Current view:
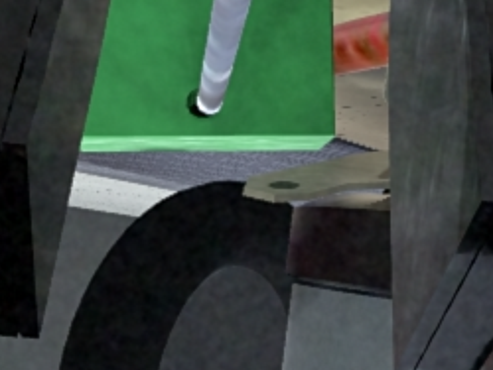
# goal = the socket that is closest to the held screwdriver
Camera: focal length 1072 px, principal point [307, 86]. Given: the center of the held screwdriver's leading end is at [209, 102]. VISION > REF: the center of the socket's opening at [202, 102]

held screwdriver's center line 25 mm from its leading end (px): [217, 78]
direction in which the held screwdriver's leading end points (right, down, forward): [-0.15, 0.21, 0.97]
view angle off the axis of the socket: 8°
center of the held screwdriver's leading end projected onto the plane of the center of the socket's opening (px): [209, 103]
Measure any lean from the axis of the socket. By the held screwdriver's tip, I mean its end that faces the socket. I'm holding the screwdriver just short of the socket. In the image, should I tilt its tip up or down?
Up
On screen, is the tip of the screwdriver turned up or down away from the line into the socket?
down
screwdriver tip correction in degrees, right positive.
3
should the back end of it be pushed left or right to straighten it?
left
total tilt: 4°
